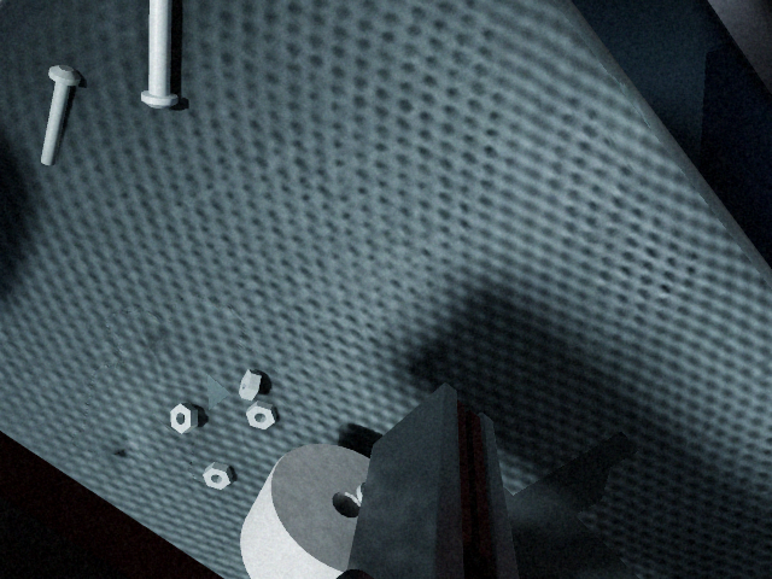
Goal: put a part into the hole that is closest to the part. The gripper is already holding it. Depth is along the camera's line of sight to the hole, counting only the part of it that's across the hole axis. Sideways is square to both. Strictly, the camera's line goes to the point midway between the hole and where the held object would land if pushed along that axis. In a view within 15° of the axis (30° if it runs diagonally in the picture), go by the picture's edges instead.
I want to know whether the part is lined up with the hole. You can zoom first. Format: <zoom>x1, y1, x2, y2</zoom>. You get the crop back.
<zoom>290, 449, 420, 579</zoom>
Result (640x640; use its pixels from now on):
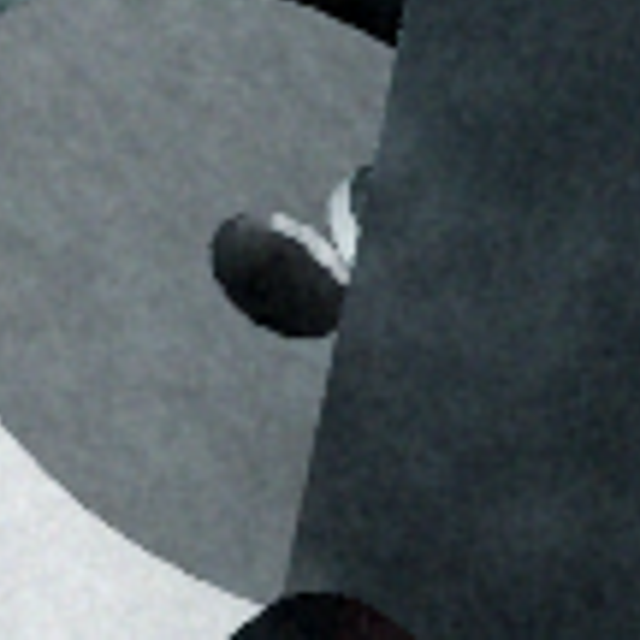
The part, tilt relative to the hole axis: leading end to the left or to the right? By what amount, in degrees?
15.7° left
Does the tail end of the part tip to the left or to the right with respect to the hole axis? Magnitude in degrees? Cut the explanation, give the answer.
15.7° right
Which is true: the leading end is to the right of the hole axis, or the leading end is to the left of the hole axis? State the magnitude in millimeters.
2.8 mm right
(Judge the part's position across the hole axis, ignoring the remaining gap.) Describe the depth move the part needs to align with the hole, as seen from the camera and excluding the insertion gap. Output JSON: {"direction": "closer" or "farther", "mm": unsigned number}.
{"direction": "farther", "mm": 4.0}
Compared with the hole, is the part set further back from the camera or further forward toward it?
Further forward
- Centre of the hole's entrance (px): (282, 274)
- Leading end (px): (364, 252)
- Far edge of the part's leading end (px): (385, 216)
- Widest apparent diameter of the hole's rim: 159 px
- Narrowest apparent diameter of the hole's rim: 108 px
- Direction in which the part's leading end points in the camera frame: [-0.67, 0.63, 0.39]
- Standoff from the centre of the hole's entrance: 7.6 mm
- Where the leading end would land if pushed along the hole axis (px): (298, 354)
